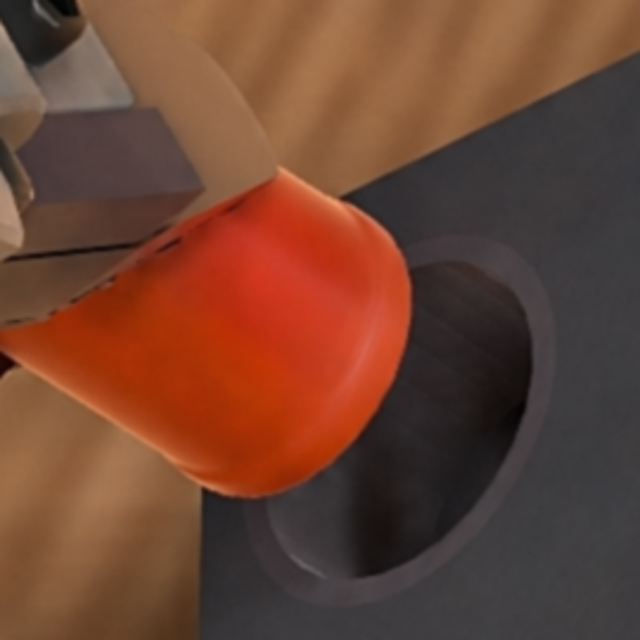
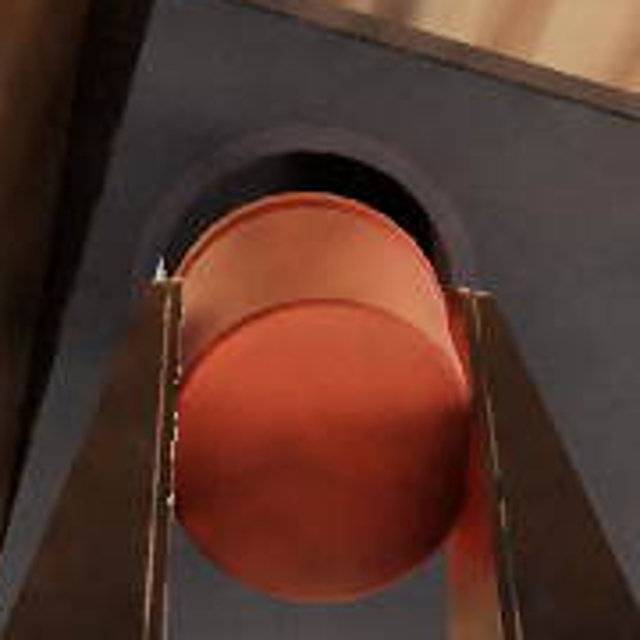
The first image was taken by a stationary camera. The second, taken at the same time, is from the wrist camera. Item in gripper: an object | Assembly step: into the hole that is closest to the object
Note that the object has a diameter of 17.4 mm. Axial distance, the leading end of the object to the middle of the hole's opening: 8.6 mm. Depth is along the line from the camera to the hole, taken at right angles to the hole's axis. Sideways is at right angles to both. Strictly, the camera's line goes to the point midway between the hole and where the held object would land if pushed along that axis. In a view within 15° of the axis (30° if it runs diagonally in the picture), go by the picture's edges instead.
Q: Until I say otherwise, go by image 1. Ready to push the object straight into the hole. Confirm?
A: Yes. It's lined up and straight, so slide it straight in.
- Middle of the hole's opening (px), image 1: (397, 419)
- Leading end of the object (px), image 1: (293, 355)
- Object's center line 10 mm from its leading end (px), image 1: (173, 280)
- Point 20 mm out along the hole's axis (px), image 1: (159, 263)
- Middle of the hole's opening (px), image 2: (304, 298)
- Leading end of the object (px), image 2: (304, 328)
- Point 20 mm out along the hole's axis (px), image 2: (316, 379)
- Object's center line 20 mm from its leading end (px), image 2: (318, 432)
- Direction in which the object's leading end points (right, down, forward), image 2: [-0.03, -0.24, 0.97]
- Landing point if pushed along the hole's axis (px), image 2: (300, 297)
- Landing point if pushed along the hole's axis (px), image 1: (393, 421)
